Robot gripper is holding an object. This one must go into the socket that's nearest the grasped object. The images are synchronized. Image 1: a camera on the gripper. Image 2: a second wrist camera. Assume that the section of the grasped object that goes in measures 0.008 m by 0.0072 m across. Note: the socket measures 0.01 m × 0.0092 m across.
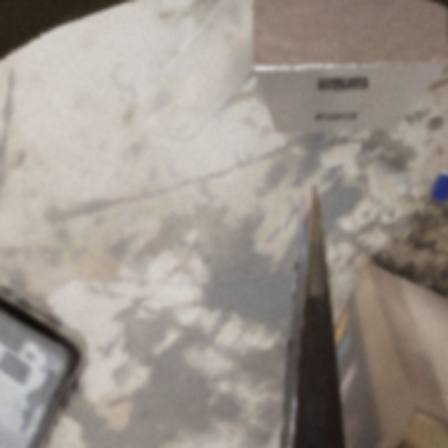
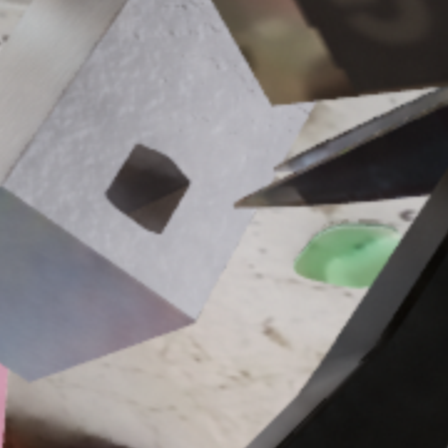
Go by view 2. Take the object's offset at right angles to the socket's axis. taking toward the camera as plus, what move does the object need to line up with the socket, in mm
+3 mm
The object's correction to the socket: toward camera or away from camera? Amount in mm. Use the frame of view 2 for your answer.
Toward camera, 3 mm.
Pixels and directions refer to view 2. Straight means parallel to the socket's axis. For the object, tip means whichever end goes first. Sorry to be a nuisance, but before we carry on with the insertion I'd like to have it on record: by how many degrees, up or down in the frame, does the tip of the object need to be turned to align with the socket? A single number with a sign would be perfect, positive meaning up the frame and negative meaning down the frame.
-4°
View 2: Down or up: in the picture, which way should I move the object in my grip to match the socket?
up
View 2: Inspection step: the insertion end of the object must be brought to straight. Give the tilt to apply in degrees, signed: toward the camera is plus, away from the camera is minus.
7°
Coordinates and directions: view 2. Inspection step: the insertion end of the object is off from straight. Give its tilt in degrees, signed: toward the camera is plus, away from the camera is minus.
-7°
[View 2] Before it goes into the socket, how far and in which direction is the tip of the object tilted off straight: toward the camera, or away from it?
7° away from the camera
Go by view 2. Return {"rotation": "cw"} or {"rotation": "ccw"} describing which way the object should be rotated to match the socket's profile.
{"rotation": "ccw"}
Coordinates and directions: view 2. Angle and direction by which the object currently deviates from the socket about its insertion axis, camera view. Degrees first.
16° clockwise
